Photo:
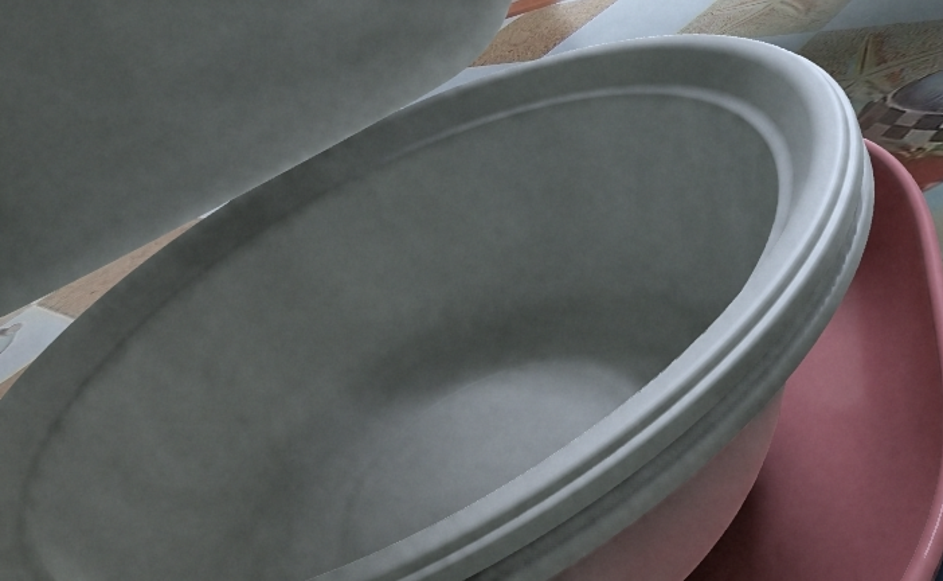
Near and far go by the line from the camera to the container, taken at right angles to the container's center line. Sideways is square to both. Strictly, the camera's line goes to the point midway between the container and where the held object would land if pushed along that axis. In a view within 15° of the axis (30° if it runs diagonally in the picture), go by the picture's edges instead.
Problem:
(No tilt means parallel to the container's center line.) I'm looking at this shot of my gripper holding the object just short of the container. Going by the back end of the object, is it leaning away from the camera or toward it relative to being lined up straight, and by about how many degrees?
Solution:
Away from the camera, 13.1°
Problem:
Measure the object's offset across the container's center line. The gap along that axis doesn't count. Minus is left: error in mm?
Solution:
-12.2 mm
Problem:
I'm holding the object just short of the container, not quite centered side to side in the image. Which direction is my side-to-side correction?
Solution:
Rightward.
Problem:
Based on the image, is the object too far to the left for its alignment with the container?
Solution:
Yes
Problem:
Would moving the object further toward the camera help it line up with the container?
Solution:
No
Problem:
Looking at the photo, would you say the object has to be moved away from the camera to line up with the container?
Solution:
Yes
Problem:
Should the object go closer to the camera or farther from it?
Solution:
Farther
